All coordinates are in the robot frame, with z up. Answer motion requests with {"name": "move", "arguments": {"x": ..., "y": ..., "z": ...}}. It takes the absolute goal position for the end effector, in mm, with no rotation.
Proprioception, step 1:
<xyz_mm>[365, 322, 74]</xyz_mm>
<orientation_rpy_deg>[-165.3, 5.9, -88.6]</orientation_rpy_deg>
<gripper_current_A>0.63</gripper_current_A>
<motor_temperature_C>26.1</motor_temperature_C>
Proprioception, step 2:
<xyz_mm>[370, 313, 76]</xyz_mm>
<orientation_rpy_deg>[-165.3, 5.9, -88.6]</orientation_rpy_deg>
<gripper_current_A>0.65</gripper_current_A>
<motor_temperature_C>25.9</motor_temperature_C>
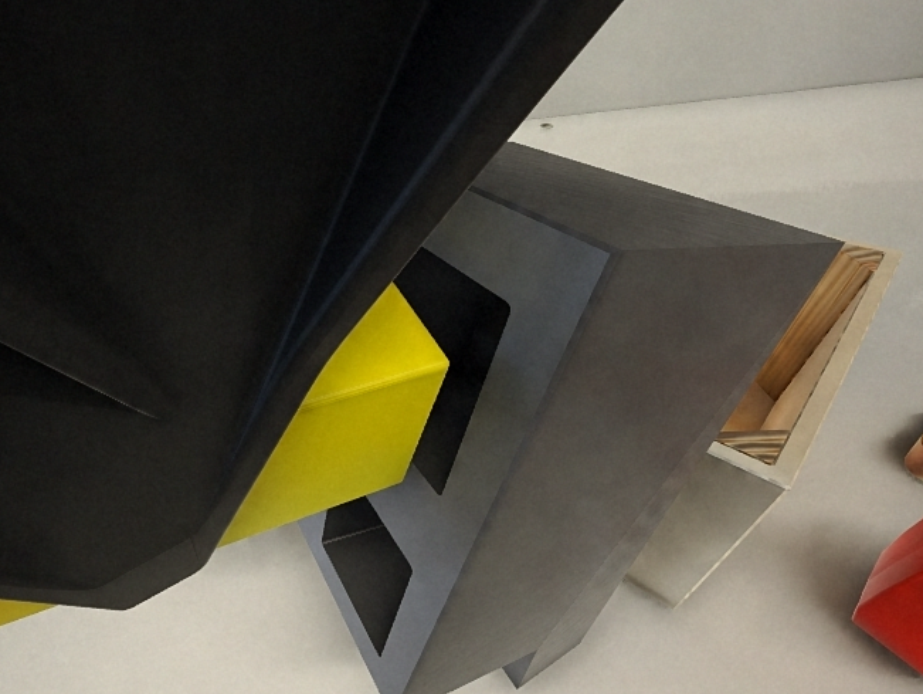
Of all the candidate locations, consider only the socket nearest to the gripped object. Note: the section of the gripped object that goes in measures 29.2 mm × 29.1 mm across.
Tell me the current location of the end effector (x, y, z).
[370, 313, 76]
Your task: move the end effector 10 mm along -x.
{"name": "move", "arguments": {"x": 360, "y": 313, "z": 76}}
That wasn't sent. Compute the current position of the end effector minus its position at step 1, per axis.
[5, -9, 2]
